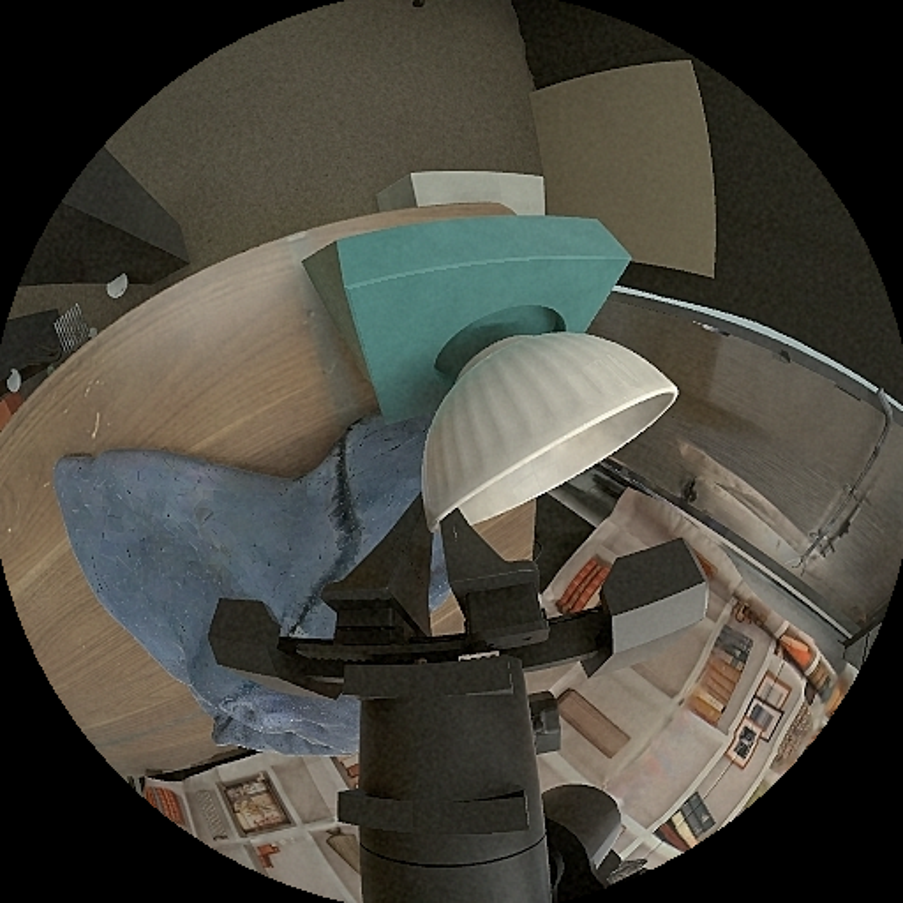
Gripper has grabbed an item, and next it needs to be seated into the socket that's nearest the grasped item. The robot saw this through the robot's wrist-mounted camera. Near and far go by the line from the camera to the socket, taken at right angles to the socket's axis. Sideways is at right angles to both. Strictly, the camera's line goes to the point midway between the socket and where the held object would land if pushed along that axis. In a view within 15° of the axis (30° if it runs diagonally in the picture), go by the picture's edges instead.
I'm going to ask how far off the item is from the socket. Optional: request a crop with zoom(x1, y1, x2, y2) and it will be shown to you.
zoom(320, 290, 630, 600)
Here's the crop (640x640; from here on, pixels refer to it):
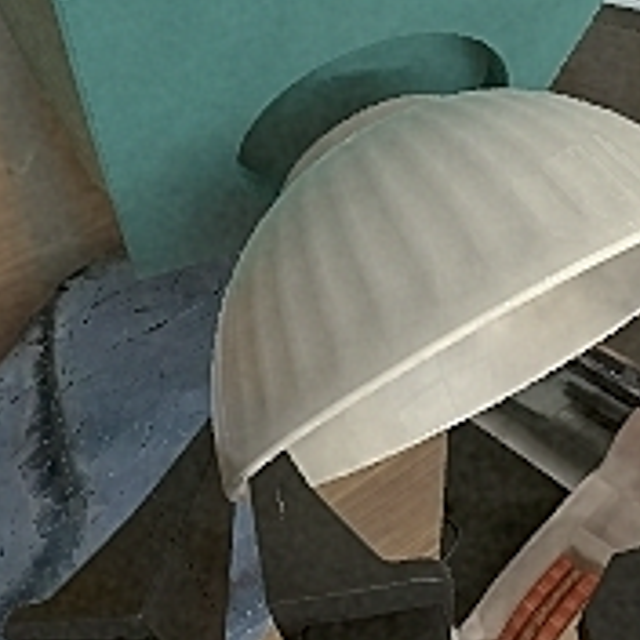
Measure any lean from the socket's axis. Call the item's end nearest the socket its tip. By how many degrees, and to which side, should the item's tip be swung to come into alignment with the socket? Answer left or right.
7 degrees, right
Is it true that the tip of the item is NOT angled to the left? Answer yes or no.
no
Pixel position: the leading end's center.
x=374, y=166
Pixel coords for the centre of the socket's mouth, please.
x=377, y=132
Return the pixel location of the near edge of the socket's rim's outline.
x=342, y=54
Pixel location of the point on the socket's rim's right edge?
x=508, y=77
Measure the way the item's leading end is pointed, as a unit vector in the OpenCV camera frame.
[-0.41, -0.86, 0.32]
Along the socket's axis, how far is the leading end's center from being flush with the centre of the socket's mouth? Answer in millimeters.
8.2 mm
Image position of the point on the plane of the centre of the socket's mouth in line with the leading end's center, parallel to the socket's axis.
x=363, y=142
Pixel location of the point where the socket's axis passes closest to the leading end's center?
x=388, y=157
